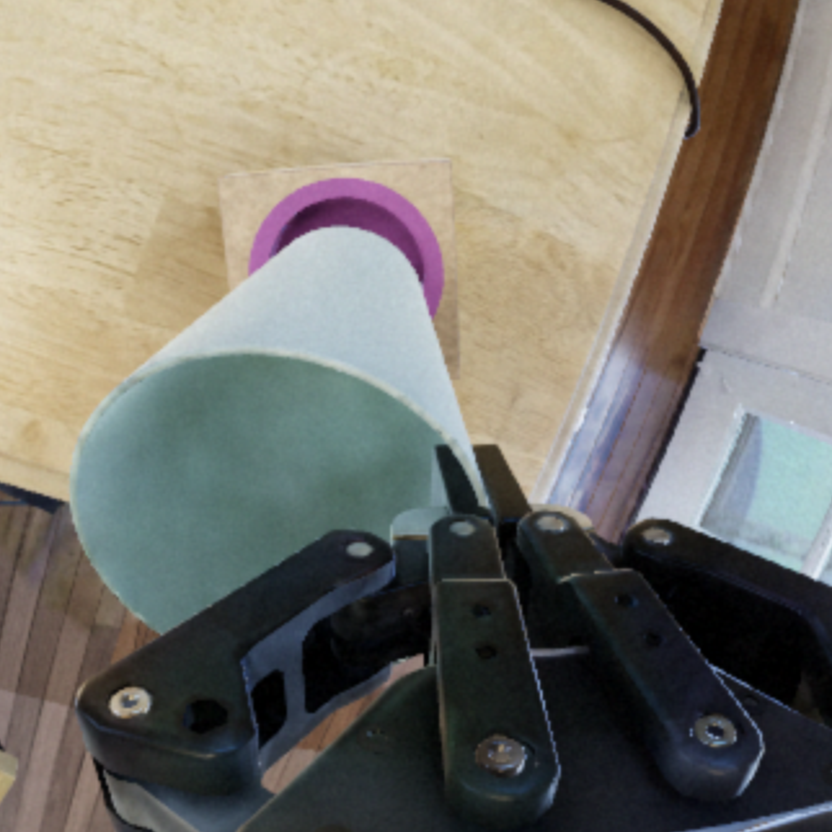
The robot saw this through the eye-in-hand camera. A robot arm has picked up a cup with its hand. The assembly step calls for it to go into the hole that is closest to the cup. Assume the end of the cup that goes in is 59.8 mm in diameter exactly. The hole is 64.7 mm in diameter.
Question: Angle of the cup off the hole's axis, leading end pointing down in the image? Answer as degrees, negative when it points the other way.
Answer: -9.5
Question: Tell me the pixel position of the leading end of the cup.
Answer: (343, 300)
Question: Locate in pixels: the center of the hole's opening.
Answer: (345, 275)
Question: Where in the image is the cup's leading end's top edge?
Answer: (342, 225)
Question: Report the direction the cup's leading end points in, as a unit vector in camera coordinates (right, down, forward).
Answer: [0.13, -0.53, 0.84]
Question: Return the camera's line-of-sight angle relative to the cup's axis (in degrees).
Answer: 23.3 deg
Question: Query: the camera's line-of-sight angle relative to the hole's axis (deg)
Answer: 12.4 deg
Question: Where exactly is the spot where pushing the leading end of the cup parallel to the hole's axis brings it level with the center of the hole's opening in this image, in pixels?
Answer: (354, 277)
